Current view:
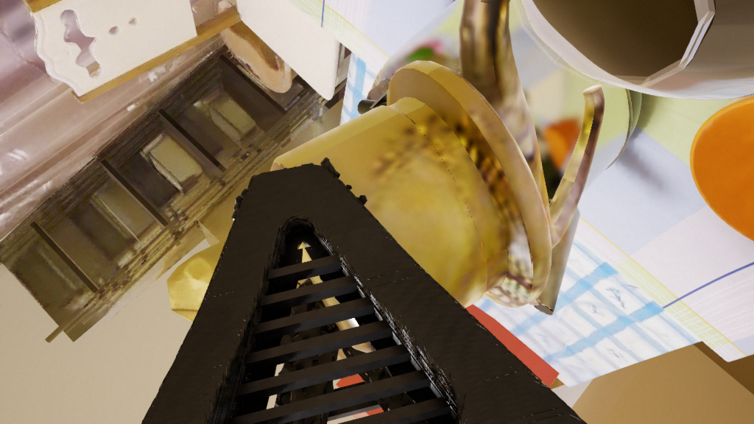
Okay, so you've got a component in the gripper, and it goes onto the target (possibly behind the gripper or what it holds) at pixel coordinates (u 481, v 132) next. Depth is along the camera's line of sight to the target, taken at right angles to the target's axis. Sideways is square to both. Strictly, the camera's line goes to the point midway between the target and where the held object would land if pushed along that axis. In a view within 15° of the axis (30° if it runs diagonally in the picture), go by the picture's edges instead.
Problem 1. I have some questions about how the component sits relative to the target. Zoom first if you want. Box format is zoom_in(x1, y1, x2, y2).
zoom_in(300, 0, 690, 390)
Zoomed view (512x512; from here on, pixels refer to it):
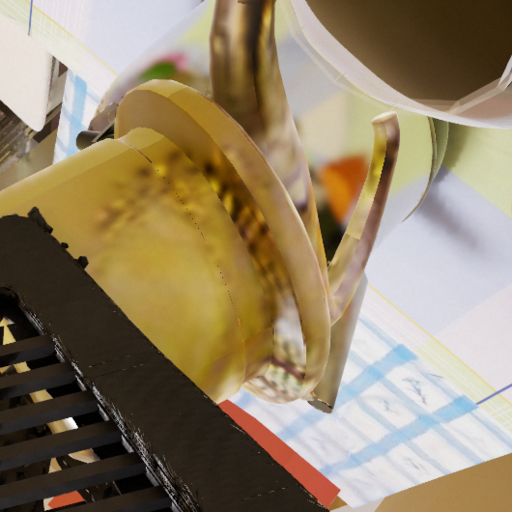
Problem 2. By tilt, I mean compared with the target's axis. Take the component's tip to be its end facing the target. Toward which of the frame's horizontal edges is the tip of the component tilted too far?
Toward the bottom edge
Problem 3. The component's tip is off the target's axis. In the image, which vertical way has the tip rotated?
Down
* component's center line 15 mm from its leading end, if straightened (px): (173, 289)
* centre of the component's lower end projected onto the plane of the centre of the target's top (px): (262, 200)
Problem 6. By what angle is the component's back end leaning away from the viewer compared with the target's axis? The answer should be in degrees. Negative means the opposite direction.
6
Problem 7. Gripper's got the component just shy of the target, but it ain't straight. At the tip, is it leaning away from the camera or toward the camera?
Toward
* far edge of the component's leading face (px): (186, 277)
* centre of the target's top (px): (238, 174)
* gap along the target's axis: 11.2 mm
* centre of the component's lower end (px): (225, 237)
